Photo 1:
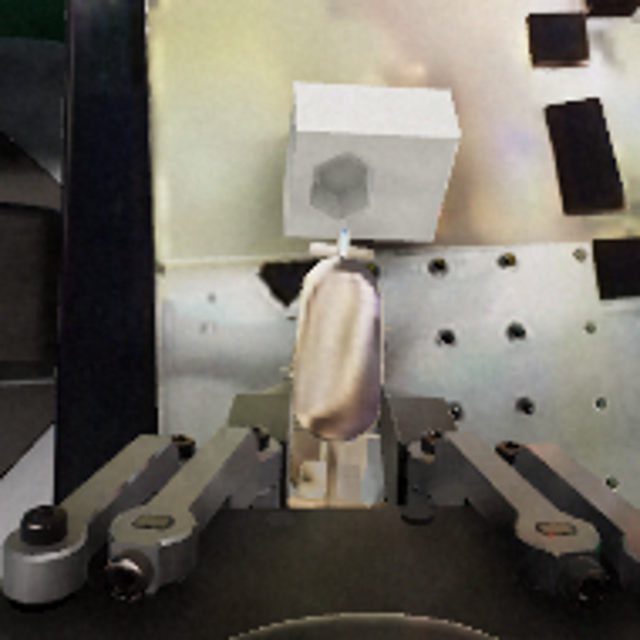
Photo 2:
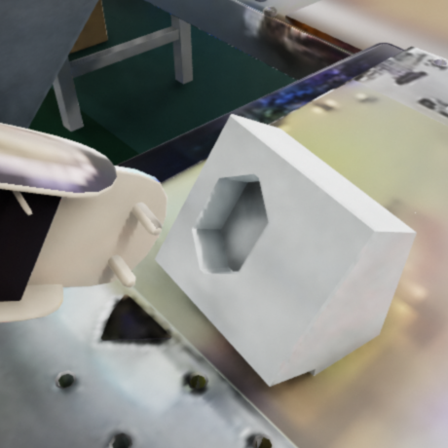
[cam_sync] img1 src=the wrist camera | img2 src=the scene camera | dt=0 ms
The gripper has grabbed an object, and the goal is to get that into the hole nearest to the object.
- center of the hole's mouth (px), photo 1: (342, 187)
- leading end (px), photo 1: (340, 244)
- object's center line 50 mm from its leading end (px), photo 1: (332, 391)
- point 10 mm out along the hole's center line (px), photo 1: (344, 210)
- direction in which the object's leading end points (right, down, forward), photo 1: [0.04, -0.68, 0.73]
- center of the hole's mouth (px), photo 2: (228, 225)
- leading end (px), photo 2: (156, 233)
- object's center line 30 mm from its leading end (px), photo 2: (22, 224)
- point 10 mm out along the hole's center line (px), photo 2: (200, 224)
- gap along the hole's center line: 2.0 cm
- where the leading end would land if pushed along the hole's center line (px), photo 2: (217, 234)
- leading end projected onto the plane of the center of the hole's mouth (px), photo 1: (336, 196)
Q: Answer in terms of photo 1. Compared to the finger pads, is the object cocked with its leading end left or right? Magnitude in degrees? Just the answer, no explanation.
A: right, 2°
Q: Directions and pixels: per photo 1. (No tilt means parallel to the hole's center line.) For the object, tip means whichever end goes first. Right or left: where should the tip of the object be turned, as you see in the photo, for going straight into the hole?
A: left
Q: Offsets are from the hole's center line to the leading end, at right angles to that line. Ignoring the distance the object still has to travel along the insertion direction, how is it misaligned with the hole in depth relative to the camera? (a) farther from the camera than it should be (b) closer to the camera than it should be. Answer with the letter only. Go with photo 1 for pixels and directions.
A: a
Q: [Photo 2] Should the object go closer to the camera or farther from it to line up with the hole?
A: Closer
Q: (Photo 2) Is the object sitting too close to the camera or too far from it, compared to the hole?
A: Too far
